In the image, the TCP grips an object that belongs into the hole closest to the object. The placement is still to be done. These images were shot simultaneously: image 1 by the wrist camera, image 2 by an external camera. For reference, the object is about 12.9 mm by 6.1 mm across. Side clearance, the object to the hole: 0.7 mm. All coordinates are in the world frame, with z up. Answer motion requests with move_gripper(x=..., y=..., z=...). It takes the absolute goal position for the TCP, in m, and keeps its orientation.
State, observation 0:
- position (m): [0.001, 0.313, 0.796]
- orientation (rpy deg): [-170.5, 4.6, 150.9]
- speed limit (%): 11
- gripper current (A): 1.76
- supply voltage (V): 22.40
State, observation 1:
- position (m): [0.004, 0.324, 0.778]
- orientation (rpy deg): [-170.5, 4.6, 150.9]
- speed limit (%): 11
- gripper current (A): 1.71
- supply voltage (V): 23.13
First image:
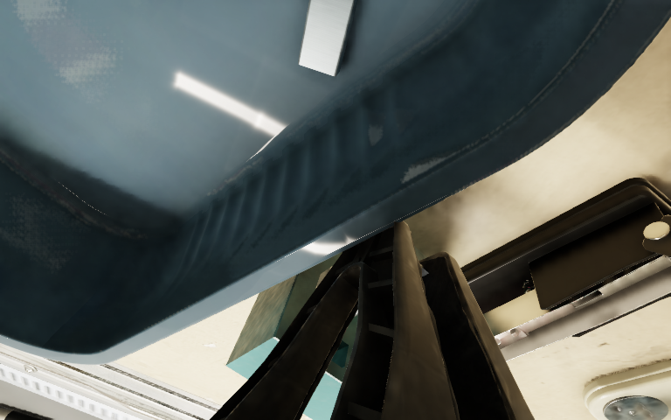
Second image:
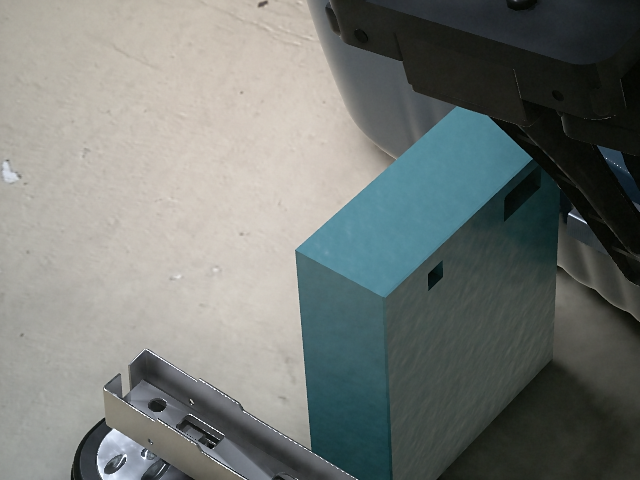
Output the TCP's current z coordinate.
0.778 m
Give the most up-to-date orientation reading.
[-170.5, 4.6, 150.9]
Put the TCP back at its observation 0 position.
move_gripper(x=0.001, y=0.313, z=0.796)
